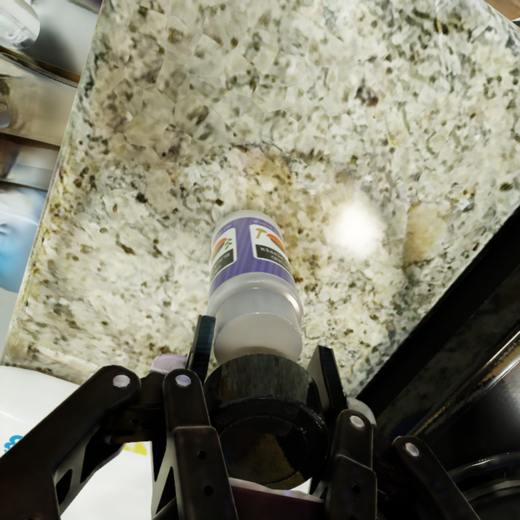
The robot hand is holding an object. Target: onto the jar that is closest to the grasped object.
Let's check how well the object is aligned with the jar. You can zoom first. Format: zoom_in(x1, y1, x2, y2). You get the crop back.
zoom_in(120, 250, 380, 510)
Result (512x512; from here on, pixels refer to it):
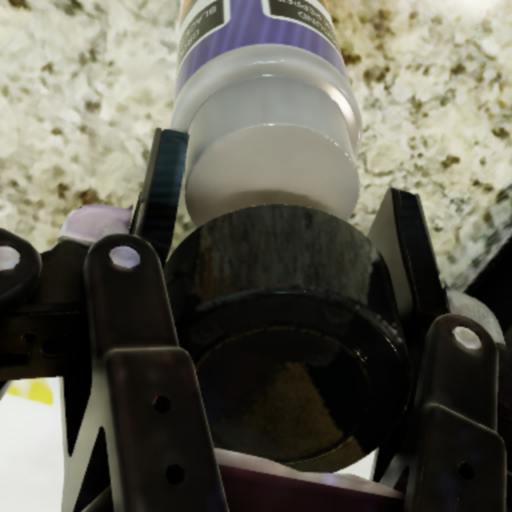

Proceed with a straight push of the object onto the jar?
Not yet. Tilt the object's rear end 2 deg right and 6 deg away from the camera, pivoting on its leading end. Shift the object 1.7 mm right and 1.8 mm towards the camera. Then push it straight on.

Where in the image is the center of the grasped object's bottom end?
(275, 300)

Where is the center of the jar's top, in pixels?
(273, 195)

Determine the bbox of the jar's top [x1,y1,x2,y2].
[184, 123, 359, 259]

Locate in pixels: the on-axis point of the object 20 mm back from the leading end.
(278, 388)

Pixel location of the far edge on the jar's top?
(279, 259)

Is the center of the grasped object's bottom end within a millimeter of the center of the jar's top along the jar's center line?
no

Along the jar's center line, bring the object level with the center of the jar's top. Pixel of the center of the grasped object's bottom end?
(266, 202)

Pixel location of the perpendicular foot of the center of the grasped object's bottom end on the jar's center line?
(283, 292)
